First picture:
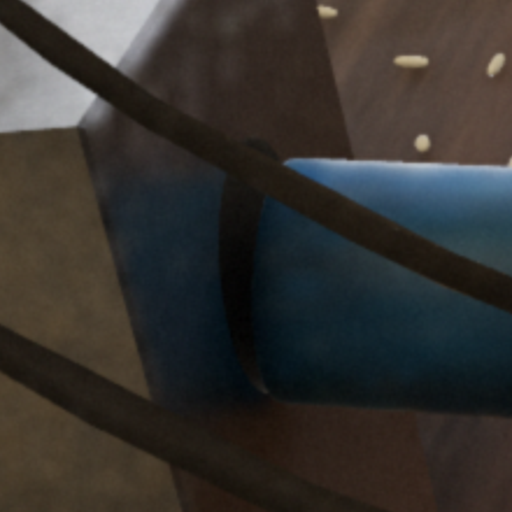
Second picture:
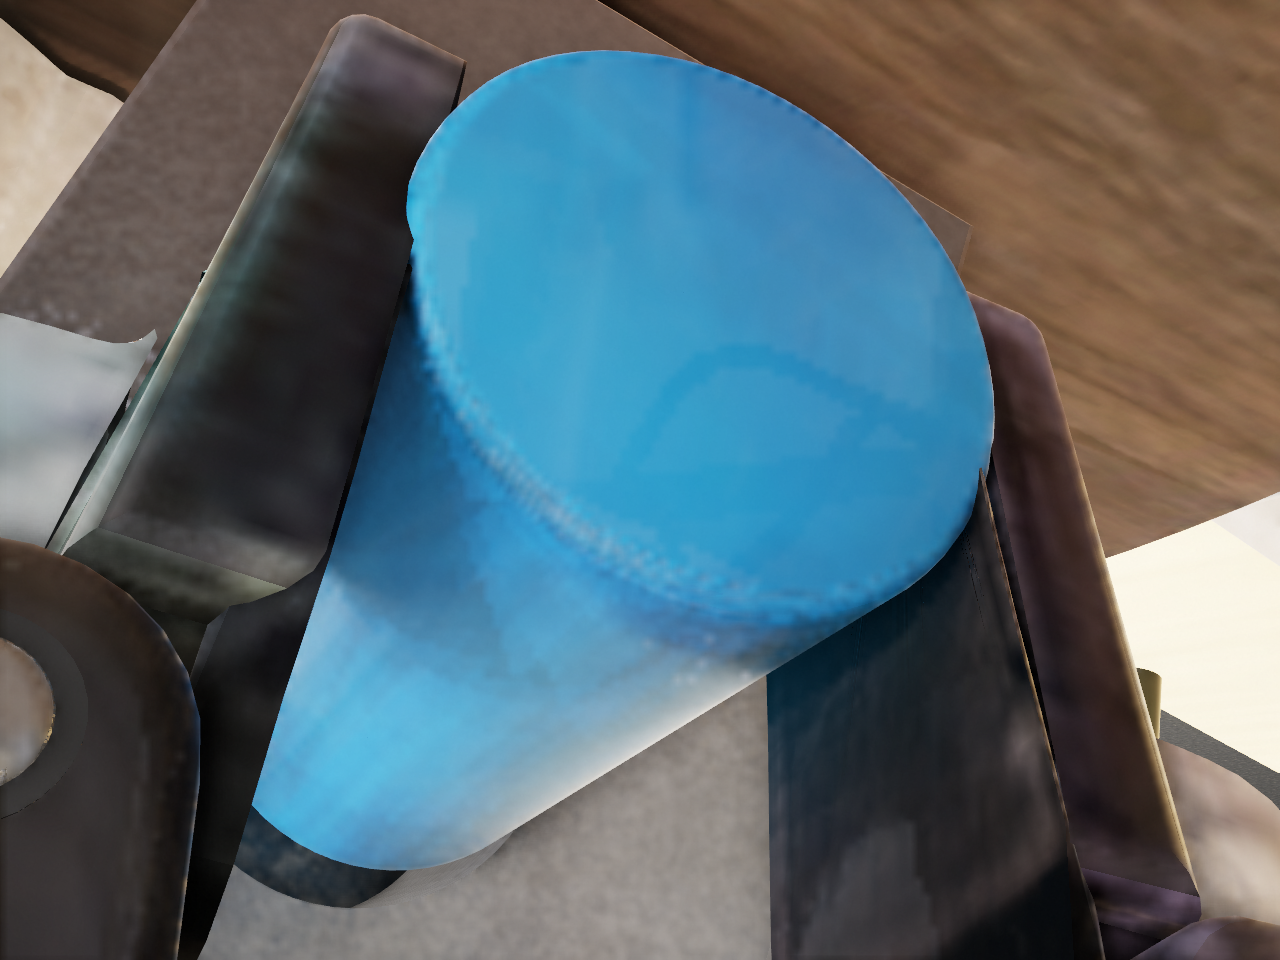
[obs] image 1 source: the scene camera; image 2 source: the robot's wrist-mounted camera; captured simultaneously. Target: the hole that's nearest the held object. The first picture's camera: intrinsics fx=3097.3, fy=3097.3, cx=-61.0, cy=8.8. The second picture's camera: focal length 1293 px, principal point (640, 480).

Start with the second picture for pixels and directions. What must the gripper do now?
Swing the held object's tail end 3 degrees to the left and 7 degrees toward the bottom of the picture, pivoting on its leading end. Move the held object 1.5 mm to the left and 1.6 mm toward the bottom of the picture. Then push it straight in.
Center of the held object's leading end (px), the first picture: (282, 280)
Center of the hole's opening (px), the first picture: (263, 264)
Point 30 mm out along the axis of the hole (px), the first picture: (497, 250)
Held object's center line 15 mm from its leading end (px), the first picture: (401, 287)
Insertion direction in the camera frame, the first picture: [-0.90, 0.09, 0.42]
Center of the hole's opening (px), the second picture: (371, 707)
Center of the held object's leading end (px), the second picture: (395, 684)
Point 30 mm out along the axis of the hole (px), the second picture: (464, 628)
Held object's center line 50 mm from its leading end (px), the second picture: (651, 397)
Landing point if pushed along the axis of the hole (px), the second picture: (389, 689)
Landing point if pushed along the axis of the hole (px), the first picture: (264, 281)
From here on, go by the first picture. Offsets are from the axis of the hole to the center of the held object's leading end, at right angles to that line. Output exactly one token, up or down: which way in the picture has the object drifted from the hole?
down
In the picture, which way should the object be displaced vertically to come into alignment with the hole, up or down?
Up
